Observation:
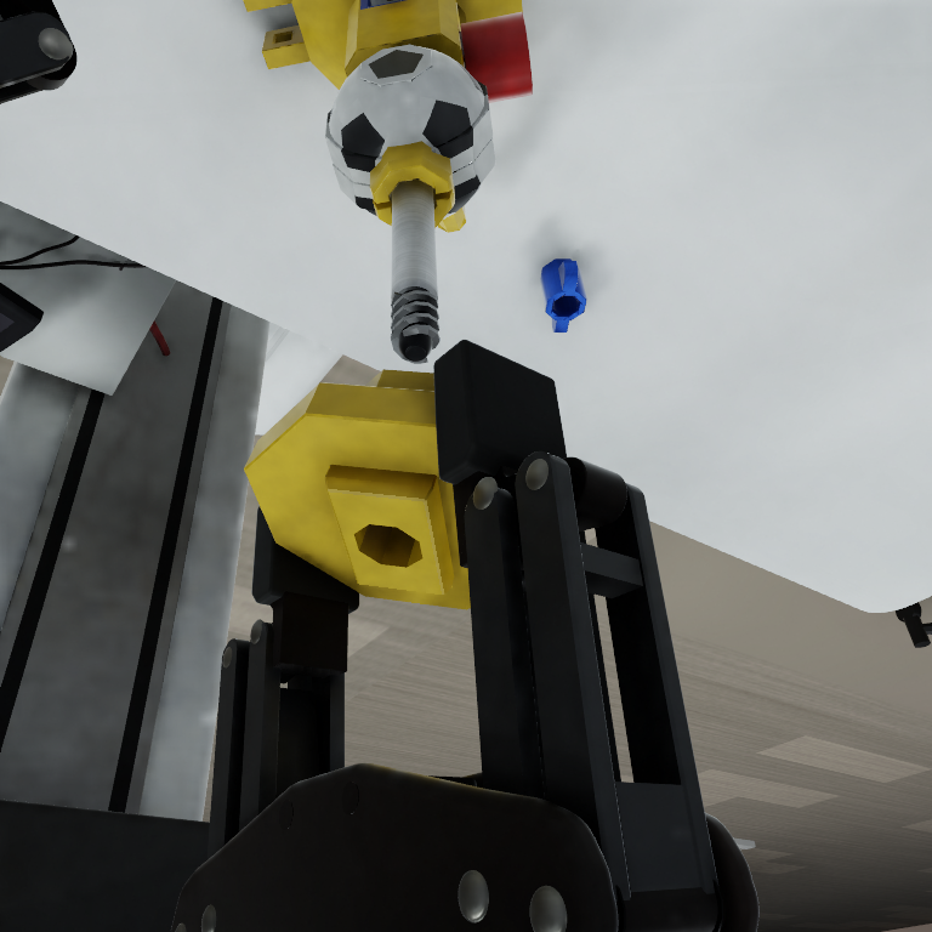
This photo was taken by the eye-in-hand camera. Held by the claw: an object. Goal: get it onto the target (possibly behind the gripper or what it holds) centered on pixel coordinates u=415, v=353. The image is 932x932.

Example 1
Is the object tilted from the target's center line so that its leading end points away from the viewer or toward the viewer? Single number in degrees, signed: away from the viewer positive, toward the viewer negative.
3.7
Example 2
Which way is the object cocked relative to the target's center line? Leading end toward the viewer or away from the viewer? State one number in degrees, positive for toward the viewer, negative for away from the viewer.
-3.7
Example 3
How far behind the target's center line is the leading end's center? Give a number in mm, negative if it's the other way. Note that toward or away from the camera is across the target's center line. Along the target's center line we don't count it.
-6.0
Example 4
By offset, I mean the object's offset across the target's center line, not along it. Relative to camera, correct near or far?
Far
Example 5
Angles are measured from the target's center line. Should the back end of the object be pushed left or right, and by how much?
Right, 14.6°
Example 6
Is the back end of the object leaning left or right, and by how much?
Left, 14.6°
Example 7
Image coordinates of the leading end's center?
[427, 428]
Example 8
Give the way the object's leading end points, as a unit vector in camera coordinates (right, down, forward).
[0.20, -0.74, 0.64]
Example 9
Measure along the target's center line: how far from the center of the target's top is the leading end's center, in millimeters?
25.2 mm
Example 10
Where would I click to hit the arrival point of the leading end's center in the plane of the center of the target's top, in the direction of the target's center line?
[424, 331]
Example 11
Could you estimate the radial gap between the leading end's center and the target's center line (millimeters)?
6.3 mm
